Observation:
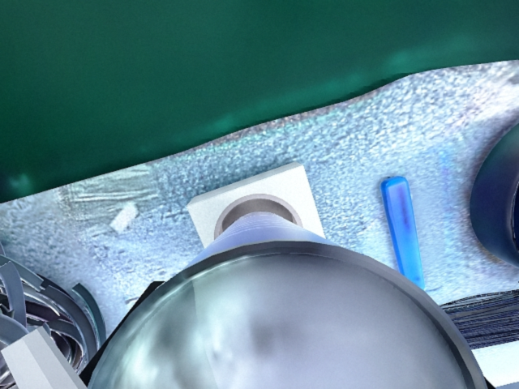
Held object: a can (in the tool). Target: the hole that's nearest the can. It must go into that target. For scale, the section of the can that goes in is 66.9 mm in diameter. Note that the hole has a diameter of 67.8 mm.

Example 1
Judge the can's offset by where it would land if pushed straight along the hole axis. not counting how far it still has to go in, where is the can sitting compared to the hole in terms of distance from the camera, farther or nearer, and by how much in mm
farther, 8.3 mm
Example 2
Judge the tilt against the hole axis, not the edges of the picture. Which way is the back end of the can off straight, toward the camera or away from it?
Toward the camera, by 15°.
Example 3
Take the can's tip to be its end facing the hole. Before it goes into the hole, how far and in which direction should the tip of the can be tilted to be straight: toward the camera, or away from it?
15° toward the camera
